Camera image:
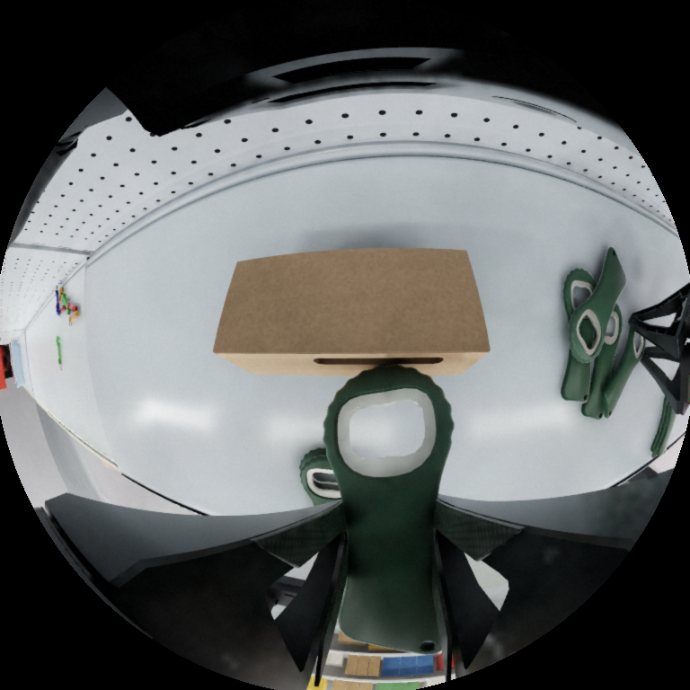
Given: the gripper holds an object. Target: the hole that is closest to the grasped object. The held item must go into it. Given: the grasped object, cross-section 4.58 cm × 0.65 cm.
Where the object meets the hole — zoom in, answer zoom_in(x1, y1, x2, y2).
zoom_in(230, 290, 570, 630)
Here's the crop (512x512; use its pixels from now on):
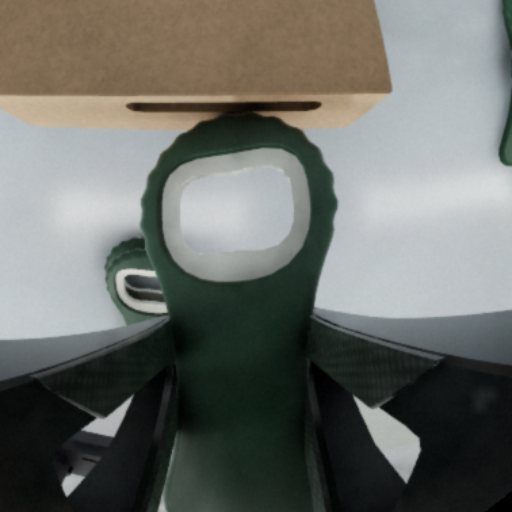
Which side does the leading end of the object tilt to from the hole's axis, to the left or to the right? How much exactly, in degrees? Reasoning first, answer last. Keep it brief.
Leading end at x=225, y=115
50 mm back along its center line: x=244, y=326
If it were straight, that would be at x=220, y=318
The difference has a component of 22.1 px to the right
At about 4.55 px/mm, that's 22.1 / 4.55 = 4.9 mm
Its tail end leans asin(4.9 / 50) = 6° that way, so its leading end points to the left
Final answer: Left, 6°
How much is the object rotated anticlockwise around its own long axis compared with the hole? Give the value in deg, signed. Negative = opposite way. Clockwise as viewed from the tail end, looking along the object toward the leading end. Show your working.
Across its leading end, its midline runs from x=197, y=121 to x=254, y=108
Matched to the hole, that would run from x=195, y=117 to x=255, y=112
So it's rolled about 16° anticlockwise
Final answer: 16
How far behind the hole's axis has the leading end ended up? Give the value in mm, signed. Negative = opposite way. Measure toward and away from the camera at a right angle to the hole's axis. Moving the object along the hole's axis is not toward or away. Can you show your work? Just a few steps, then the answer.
Leading end at x=225, y=115, hole at x=224, y=107
Gap along the axis ≈ 0.6 mm
Pushed straight in, it lands at x=225, y=112
Its miss has a component of 5.4 px away from the viewer
Scale that way ≈ 1.16 px/mm
Offset = 5.4 / 1.16 = 4.7 mm
Final answer: 4.7
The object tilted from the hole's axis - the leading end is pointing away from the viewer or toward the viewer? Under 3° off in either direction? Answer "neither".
Away
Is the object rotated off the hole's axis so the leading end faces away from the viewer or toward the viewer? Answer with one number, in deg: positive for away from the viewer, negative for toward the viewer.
12
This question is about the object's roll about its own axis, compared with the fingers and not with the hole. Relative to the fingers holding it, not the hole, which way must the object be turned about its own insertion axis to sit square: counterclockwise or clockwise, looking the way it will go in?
Clockwise
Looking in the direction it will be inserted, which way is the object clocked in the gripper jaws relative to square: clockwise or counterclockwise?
Counterclockwise
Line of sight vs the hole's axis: 73°
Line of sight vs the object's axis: 63°
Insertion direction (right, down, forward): [0.04, -0.94, 0.35]
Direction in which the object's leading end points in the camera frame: [-0.03, -0.84, 0.55]
